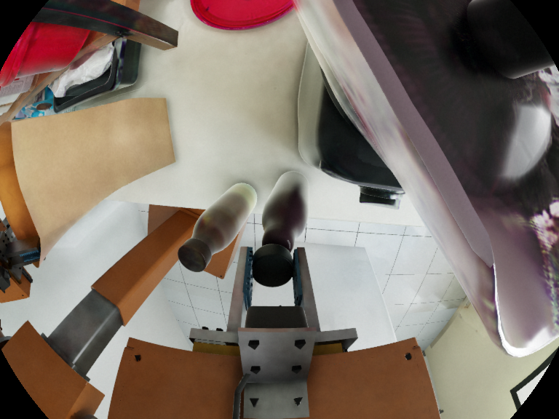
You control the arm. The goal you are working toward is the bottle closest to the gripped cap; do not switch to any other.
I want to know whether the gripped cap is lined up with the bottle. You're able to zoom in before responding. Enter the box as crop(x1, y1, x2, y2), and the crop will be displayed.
crop(210, 190, 310, 290)
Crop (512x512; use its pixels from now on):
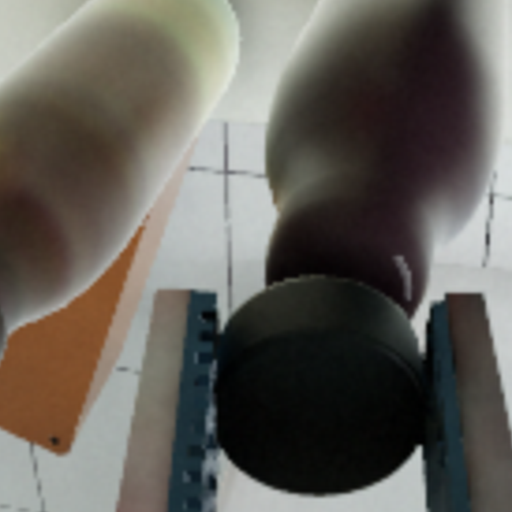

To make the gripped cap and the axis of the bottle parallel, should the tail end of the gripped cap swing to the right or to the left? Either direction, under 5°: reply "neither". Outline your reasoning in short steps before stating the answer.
Leading end at (318, 360)
10 mm back along its center line: (319, 400)
If it were straight, that would be at (307, 400)
The difference has a component of 11.2 px to the right
At about 6.85 px/mm, that's 11.2 / 6.85 = 1.6 mm
Its tail end leans asin(1.6 / 10) = 9° that way, so its leading end points to the left
=> left

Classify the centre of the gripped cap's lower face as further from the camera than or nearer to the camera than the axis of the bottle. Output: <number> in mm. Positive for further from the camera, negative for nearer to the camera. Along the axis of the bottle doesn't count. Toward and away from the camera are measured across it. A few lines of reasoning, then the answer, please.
Leading end at (318, 360), bottle at (339, 297)
Gap along the axis ≈ 8.5 mm
Pushed straight on, it lands at (327, 329)
Its miss has a component of 34.5 px further from the camera
Scale that way ≈ 5.09 px/mm
Offset = 34.5 / 5.09 = 6.8 mm
=> +6.8

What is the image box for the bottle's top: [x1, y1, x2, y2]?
[273, 238, 407, 351]

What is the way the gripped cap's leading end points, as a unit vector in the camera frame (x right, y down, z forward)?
[-0.04, -0.38, 0.92]

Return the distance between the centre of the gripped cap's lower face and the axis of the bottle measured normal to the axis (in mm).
6.8 mm
